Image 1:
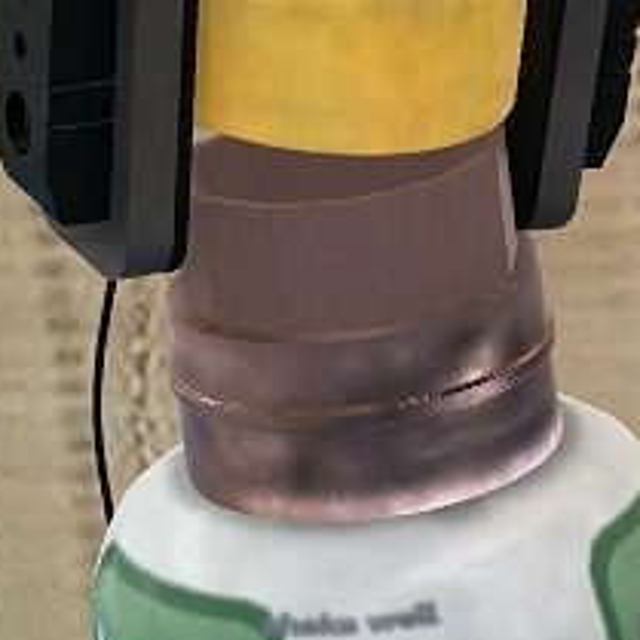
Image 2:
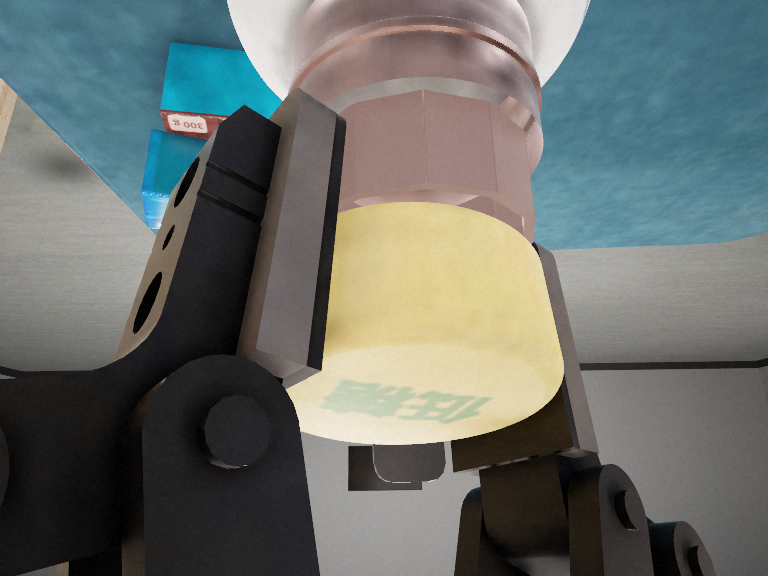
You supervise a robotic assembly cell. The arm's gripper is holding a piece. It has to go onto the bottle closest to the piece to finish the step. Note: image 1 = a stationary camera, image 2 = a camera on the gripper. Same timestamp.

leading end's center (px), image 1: (317,75)
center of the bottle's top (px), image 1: (335,151)
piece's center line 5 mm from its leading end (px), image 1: (322,29)
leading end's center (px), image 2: (401,294)
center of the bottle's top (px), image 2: (417,243)
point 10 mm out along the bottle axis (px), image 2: (419,307)
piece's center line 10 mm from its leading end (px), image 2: (405,355)
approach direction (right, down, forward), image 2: [-0.02, -0.95, 0.32]
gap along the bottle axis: 7.4 mm
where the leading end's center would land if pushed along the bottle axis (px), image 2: (400,248)
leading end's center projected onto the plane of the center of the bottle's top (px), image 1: (326,144)
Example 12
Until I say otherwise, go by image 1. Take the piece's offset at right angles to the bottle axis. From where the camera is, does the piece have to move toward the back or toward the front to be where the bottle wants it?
front
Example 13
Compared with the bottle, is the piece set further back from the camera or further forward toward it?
Further back
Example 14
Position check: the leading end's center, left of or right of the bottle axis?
left
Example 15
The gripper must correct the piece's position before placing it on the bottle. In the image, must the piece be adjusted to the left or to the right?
To the right
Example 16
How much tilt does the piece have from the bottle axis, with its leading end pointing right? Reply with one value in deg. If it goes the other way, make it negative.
-13
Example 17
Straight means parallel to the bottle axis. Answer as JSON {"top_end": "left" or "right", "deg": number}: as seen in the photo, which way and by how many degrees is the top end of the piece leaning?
{"top_end": "right", "deg": 13}
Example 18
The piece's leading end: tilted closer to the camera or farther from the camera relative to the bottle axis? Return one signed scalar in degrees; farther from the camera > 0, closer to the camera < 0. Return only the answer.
7
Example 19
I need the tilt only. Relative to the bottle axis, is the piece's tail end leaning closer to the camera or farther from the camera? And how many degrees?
7 deg closer
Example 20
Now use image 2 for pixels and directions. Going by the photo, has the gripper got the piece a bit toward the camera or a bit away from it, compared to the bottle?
A bit away from the camera, 1.9 mm.
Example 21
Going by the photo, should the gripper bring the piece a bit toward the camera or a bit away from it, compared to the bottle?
A bit toward the camera, 1.9 mm.
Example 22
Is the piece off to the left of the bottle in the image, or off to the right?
It's off to the left.
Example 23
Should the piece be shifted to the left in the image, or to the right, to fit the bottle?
It should be shifted to the right.
